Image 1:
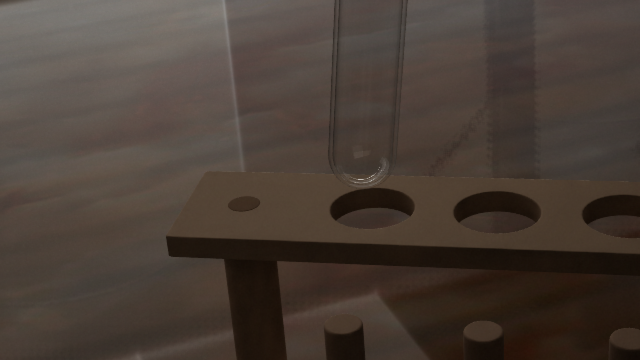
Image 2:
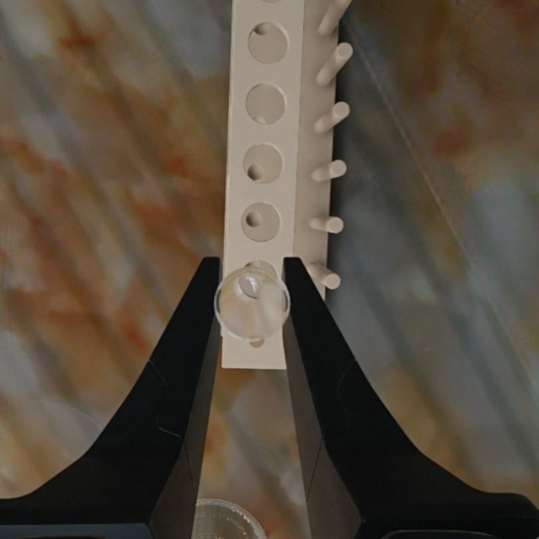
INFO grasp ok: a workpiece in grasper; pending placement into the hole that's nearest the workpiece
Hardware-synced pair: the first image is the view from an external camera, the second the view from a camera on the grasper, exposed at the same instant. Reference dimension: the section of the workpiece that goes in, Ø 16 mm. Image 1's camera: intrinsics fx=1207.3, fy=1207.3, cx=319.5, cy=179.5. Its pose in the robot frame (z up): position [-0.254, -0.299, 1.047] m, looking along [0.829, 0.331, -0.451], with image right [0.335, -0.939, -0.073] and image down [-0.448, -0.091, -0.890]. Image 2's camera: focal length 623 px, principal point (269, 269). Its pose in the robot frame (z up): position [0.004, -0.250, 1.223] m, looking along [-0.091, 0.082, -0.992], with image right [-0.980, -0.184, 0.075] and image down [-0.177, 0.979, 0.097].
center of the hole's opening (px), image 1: (372, 207)
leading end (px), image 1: (360, 185)
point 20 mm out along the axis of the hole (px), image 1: (367, 129)
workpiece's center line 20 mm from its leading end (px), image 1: (365, 107)
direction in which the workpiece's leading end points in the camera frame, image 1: [-0.04, 0.90, 0.44]
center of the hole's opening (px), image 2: (259, 279)
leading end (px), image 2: (248, 286)
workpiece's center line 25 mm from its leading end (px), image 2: (248, 288)
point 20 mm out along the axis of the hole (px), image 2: (261, 284)
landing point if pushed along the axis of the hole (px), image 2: (247, 286)
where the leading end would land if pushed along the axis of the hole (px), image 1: (361, 196)

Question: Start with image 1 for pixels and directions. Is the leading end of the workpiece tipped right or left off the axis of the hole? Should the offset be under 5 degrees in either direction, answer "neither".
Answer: left

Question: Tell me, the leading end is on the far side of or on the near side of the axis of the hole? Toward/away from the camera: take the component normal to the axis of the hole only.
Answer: far side

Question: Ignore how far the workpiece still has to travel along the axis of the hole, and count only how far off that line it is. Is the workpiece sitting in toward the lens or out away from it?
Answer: out

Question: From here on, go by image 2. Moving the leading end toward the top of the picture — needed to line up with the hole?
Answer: yes

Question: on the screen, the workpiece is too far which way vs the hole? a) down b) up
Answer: a

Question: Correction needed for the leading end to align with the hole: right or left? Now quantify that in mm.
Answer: 5.6 mm right

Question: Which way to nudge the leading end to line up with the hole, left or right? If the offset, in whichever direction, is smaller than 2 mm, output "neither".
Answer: right

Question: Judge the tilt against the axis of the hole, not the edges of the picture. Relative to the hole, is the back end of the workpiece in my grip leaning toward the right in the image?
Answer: No

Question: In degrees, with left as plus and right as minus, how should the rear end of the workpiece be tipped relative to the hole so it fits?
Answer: -2.0°
